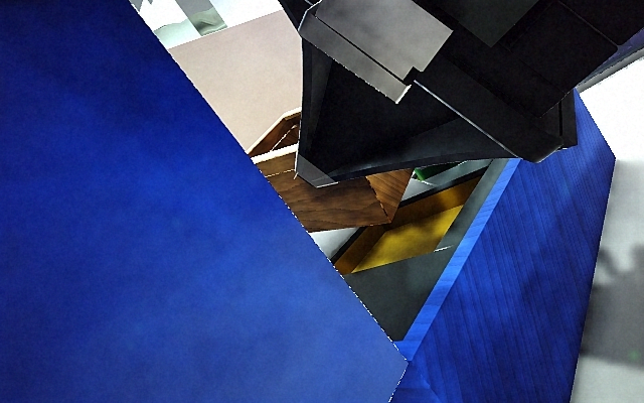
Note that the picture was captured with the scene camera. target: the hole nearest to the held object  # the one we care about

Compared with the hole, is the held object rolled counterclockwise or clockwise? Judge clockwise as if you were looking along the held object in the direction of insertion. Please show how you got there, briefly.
Across its lower end, its midline runs from [299, 202] to [409, 182]
Matched to the hole, that would run from [302, 198] to [407, 186]
So it's rolled about 6° counterclockwise
=> counterclockwise
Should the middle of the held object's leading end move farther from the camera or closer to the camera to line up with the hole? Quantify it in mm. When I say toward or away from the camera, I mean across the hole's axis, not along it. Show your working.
Lower end at [348, 193], hole at [395, 227]
Gap along the axis ≈ 16.1 mm
Pushed straight in, it lands at [371, 225]
Its miss has a component of 15.1 px farther from the camera
Scale that way ≈ 0.68 px/mm
Offset = 15.1 / 0.68 = 22.2 mm
=> 22.2 mm closer
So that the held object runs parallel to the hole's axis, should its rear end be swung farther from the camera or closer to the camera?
farther
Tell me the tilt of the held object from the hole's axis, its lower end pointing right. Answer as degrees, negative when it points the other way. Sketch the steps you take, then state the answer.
Lower end at [348, 193]
10 mm back along its center line: [337, 173]
If it were straight, that would be at [334, 173]
The difference has a component of 2.3 px right
At about 2.5 px/mm, that's 2.3 / 2.5 = 0.9 mm
Its rear end leans asin(0.9 / 10) = 5° that way, so its lower end points left
=> -5
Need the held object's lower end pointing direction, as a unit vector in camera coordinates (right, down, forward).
[0.47, 0.77, 0.43]
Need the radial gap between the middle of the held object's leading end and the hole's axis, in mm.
23.2
